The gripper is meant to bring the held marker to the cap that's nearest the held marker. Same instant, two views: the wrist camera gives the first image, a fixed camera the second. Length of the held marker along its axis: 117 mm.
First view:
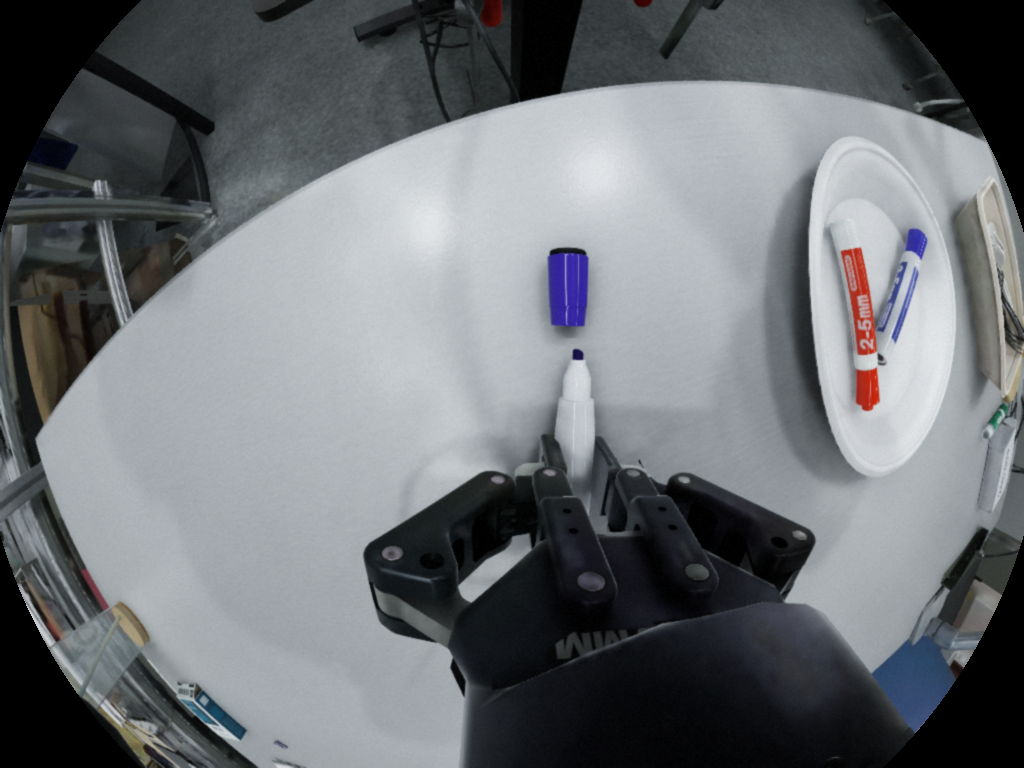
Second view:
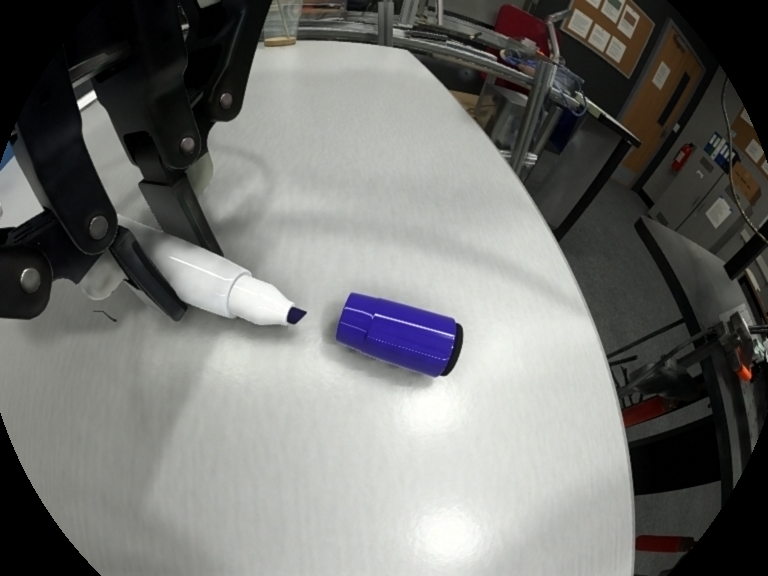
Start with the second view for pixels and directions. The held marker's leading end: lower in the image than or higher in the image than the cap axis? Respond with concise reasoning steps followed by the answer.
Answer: Leading end at (305, 317), cap at (343, 316)
Gap along the axis ≈ 9.7 mm
Pushed straight in, it lands at (338, 328)
Its miss has a component of 12.8 px down in the image
Scale that way ≈ 3.62 px/mm
Offset = 12.8 / 3.62 = 3.5 mm
Final answer: lower

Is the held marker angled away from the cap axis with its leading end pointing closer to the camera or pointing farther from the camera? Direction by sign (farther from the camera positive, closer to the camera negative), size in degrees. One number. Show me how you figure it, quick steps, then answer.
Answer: Leading end at (305, 317)
50 mm back along its center line: (175, 264)
If it were straight, that would be at (175, 265)
The difference has a component of 0.5 px closer to the camera
At about 1.85 px/mm, that's 0.5 / 1.85 = 0.3 mm
Its back end leans asin(0.3 / 50) = 0° that way
Final answer: 0

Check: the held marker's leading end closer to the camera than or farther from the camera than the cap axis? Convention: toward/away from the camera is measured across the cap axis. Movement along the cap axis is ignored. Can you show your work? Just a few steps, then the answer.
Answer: The second view: leading end at (305, 317), cap at (343, 316)
The first view: leading end at (577, 348), cap at (567, 325)
Let g be the gap along the axis, d the offset away from the second view's camera, and s the offset downward in the second view
s ≈ 3.5 mm
In the second view it looks 9.9 mm out along the axis: 0.99 g - 0.11 d = 9.9
In the first view it looks 4.3 mm across the axis (right is positive): -0.57 d + 0.82 s = 4.3
Solving: g = 9.7 mm, d = -2.5 mm
Final answer: closer

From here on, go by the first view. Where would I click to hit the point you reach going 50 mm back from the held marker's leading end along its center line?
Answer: (572, 460)

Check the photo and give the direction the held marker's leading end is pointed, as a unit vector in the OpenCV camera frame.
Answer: [0.02, -0.99, -0.14]

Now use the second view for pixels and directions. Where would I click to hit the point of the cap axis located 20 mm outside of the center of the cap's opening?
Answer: (279, 294)

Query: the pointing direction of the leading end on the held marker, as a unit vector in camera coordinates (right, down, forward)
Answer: [0.95, 0.32, 0.00]

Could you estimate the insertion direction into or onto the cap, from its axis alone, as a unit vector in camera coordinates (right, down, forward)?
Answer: [0.95, 0.31, 0.00]

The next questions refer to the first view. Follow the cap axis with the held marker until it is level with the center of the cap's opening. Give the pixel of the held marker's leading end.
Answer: (577, 326)

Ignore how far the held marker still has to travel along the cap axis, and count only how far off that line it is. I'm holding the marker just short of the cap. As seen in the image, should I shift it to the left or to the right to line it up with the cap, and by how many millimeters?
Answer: To the left, 4.3 mm

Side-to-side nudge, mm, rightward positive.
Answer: -4.3 mm
